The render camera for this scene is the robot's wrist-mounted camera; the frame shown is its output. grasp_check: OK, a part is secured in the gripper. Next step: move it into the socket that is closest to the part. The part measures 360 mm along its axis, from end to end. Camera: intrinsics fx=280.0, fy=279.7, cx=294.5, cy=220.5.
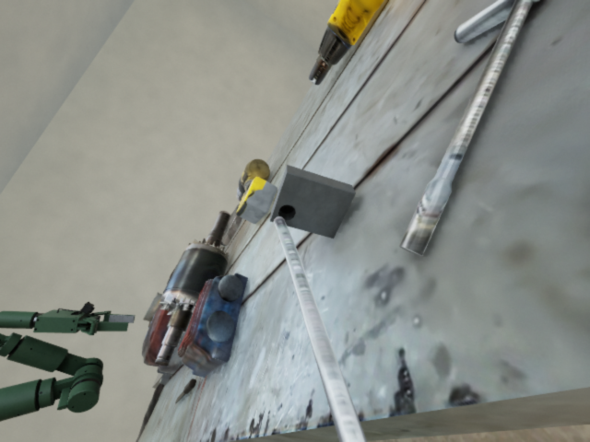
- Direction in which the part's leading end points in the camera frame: [-0.19, -0.47, 0.86]
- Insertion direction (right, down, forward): [-0.03, -0.52, 0.86]

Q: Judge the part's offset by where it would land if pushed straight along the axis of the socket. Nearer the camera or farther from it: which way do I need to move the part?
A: Nearer the camera.

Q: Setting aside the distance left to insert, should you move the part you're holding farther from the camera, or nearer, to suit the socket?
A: Nearer

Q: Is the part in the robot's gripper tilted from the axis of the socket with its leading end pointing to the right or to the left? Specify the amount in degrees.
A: 9° left

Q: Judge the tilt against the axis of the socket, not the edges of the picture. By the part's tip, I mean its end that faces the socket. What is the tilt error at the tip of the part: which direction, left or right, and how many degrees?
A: Left, 9°

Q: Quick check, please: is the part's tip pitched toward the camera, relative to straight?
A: No

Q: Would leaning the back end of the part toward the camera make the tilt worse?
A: Yes
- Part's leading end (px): [278, 221]

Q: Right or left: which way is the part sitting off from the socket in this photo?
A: left

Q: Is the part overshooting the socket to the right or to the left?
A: left
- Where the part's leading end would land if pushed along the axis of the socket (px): [279, 218]
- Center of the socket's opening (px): [287, 212]
